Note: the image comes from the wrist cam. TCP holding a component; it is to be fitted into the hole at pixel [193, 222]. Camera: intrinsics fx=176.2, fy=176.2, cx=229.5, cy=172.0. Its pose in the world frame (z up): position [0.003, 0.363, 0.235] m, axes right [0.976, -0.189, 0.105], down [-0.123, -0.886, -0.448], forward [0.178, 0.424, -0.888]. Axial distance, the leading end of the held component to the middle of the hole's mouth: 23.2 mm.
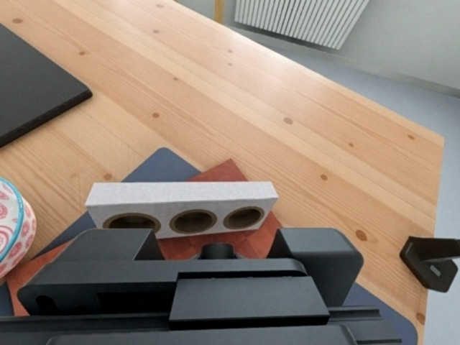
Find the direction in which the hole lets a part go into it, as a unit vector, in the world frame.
[0.00, 0.95, -0.32]
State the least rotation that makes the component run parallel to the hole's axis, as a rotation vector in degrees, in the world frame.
[-6, 3, 10]
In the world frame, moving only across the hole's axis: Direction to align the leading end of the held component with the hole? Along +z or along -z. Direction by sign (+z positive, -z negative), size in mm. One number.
+8.4
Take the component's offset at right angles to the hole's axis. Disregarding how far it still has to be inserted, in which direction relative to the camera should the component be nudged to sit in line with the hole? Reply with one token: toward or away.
toward
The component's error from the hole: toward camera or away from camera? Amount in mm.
Away from camera, 8.8 mm.
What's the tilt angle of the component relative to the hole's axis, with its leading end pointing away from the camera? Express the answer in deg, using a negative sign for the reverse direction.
-6
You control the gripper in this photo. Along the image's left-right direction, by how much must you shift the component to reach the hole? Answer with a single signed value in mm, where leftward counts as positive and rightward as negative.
+18.2 mm
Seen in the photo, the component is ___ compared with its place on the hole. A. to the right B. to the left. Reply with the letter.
A
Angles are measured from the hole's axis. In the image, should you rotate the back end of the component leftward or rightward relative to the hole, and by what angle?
Rightward, 10°
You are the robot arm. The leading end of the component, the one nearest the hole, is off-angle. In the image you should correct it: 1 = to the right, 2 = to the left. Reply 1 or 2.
2
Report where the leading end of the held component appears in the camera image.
(217, 247)
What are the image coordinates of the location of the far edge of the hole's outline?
(195, 231)
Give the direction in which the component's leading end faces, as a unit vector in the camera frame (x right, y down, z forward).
[-0.03, -0.78, 0.63]
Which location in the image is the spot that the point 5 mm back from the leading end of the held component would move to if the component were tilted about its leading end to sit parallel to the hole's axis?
(218, 253)
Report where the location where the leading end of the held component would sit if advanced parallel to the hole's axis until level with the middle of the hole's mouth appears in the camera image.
(213, 223)
